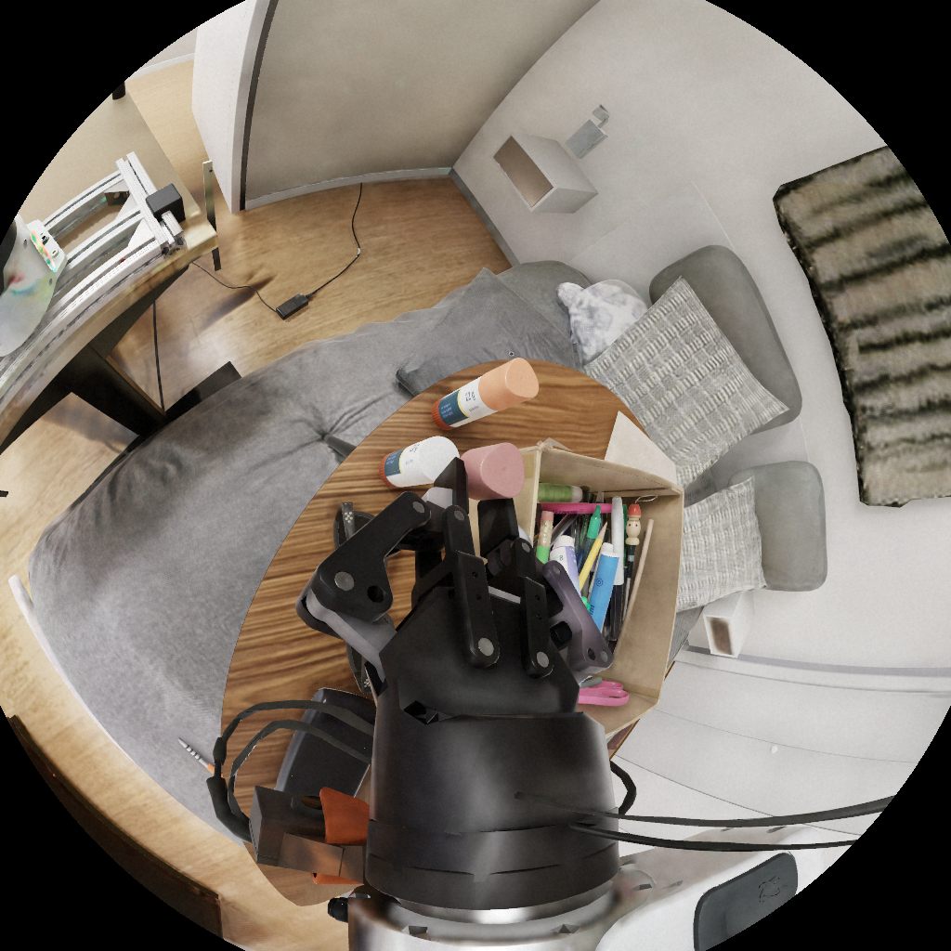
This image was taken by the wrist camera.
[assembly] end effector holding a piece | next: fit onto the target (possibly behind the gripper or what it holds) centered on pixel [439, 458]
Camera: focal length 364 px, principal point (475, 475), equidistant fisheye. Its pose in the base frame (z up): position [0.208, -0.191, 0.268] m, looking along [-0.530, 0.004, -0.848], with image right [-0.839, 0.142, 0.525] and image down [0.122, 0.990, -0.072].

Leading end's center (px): (478, 474)
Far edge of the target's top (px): (459, 455)
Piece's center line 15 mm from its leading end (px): (494, 471)
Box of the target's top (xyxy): [418, 436, 459, 481]
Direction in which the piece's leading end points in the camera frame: [-0.52, 0.08, 0.85]
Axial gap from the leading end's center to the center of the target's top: 25.0 mm
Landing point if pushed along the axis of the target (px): (455, 477)

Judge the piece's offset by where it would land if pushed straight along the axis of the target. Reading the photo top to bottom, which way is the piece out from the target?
Toward the bottom

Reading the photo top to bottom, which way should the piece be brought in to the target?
Toward the top

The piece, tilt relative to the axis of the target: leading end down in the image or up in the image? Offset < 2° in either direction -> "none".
none

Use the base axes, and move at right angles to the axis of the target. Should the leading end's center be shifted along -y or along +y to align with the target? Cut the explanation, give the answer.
-y

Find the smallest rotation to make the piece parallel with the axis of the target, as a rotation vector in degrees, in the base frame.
[0, 0, 0]

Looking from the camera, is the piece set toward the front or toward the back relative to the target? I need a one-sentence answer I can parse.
It is set toward the back.

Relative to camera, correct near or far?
Near

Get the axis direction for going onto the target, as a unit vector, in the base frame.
[0.00, 0.00, -1.00]

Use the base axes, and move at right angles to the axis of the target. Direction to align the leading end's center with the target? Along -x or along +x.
+x

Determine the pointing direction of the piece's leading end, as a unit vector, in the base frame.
[0.00, 0.01, -1.00]
